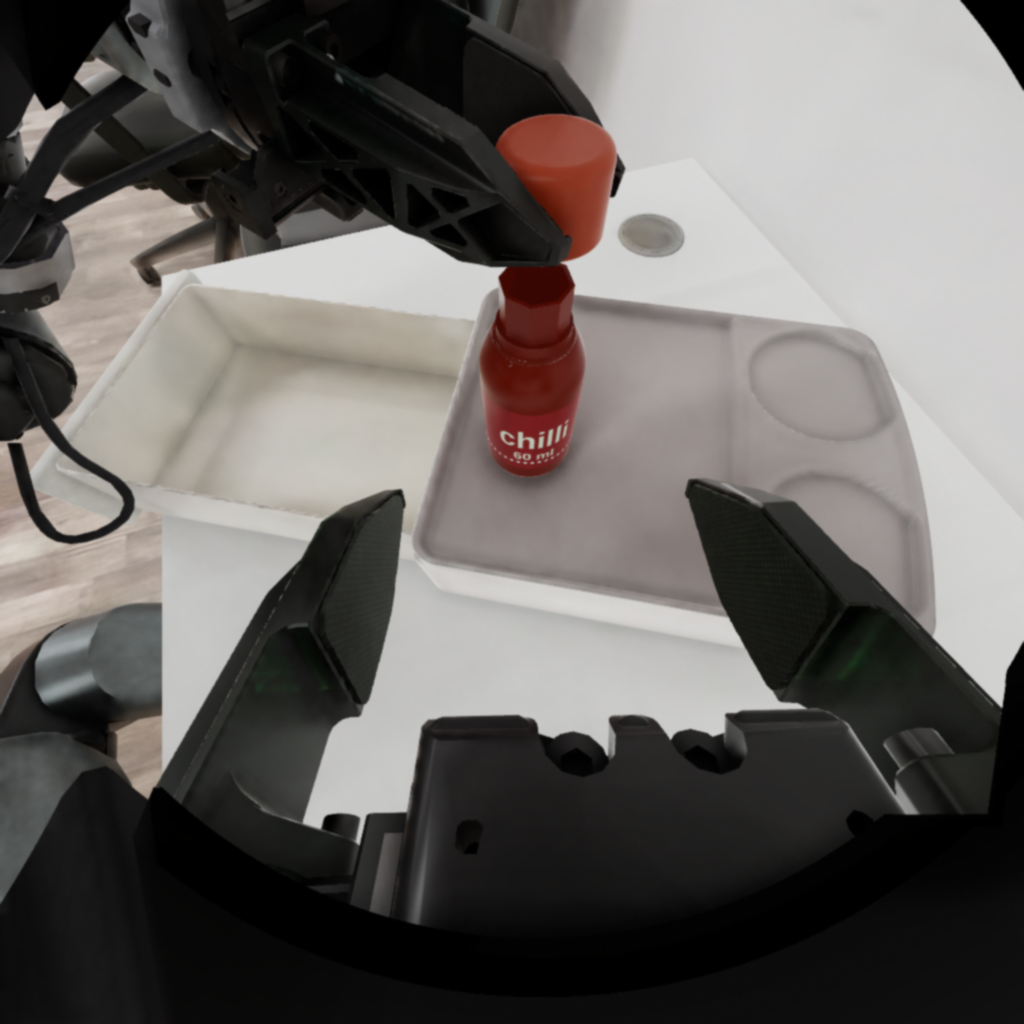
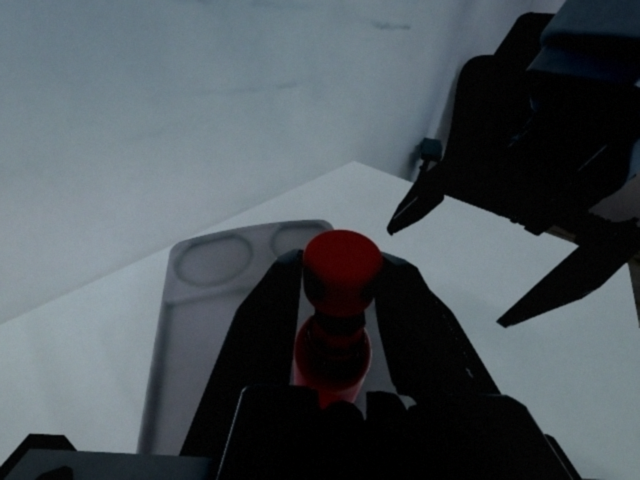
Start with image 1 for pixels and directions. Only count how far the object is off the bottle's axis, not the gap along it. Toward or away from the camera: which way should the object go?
Toward the camera
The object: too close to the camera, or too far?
Too far
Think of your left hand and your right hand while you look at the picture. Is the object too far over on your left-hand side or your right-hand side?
It's too far over on the right-hand side.
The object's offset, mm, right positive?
3 mm
